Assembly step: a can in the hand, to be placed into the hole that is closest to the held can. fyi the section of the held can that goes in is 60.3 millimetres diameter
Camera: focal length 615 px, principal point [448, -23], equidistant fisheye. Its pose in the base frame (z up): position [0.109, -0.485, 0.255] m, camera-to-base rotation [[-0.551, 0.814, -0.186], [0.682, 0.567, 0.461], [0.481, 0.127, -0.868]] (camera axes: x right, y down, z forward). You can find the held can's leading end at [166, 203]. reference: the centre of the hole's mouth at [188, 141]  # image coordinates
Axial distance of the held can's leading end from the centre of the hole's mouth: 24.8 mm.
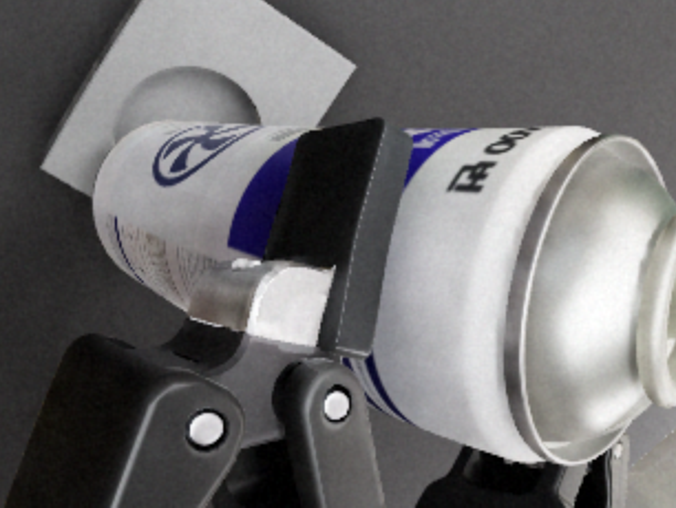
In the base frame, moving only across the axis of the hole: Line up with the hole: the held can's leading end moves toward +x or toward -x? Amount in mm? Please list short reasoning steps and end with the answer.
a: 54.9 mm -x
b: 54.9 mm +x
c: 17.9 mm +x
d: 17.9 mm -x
Move to the right ≈ 13.3 mm, along [-0.66, 0.75, 0.00]
Move away from the viewer ≈ -12.1 mm, along [0.75, 0.66, 0.00]
x: 13.3 × -0.66 + -12.1 × 0.75 = -17.9 mm
Final answer: d

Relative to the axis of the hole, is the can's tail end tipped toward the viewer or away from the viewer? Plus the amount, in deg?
toward, 15 degrees

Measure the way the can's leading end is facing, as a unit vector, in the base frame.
[0.44, -0.14, -0.89]

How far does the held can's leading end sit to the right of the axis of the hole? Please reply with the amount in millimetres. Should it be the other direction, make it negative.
-13.3

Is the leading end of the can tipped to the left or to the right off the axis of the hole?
left

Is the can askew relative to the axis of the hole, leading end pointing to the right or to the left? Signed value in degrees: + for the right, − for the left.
-23

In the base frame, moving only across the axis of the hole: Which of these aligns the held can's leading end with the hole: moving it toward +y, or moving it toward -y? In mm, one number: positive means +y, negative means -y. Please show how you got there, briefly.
Move to the right ≈ 13.3 mm, along [-0.66, 0.75, 0.00]
Move away from the viewer ≈ -12.1 mm, along [0.75, 0.66, 0.00]
y: 13.3 × 0.75 + -12.1 × 0.66 = 2.0 mm
Final answer: 2.0

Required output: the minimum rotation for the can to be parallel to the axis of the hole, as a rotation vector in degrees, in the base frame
[8, 26, 0]

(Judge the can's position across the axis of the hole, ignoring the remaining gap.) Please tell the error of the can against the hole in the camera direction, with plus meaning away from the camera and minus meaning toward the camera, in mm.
+12.1 mm

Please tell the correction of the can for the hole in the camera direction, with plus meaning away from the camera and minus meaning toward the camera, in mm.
-12.1 mm
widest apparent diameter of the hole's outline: 151 px
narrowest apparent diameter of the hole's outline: 143 px
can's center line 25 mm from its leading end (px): [197, 213]
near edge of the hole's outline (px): [175, 66]
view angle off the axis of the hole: 22 degrees
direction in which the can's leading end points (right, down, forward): [-0.76, 0.16, 0.62]
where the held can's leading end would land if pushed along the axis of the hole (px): [162, 174]
